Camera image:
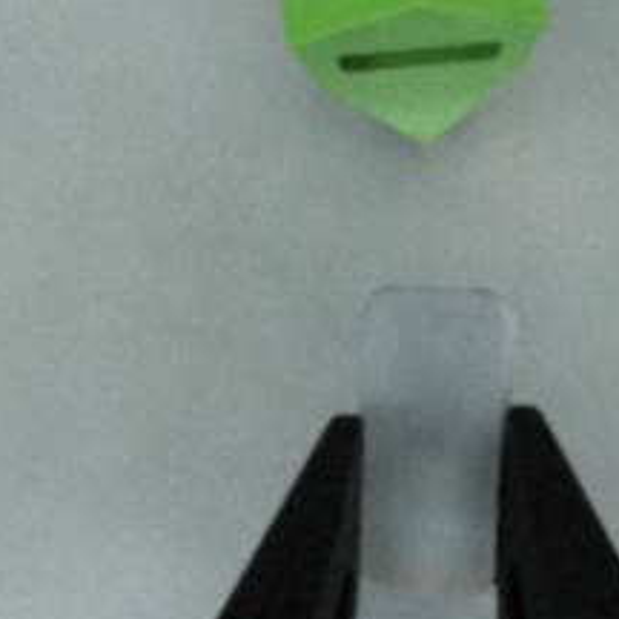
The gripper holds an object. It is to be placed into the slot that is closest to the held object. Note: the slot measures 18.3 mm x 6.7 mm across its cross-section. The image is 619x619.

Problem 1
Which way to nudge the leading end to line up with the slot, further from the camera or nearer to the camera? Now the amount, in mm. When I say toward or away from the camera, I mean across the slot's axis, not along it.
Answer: 0.2 mm further
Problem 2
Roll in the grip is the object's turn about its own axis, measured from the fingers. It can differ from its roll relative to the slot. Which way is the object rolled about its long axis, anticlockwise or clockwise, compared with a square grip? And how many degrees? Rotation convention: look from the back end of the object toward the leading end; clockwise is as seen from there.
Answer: 18 degrees anticlockwise
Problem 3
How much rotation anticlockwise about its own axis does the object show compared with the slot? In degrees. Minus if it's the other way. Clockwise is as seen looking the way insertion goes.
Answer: 17
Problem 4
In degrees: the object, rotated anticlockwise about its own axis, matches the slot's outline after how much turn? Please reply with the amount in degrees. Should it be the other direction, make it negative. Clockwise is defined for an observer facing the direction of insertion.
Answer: -17
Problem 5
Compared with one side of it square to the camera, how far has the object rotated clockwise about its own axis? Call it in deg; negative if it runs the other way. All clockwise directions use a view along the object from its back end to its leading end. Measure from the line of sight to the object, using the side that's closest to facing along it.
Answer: -17
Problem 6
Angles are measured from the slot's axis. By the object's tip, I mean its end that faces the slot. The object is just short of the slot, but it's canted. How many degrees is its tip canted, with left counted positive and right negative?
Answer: -8°
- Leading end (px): [440, 286]
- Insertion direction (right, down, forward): [-0.09, -0.99, -0.12]
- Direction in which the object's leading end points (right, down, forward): [0.04, -1.00, -0.07]
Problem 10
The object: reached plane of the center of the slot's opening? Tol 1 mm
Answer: No
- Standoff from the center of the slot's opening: 25.9 mm
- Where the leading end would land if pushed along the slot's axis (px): [419, 57]
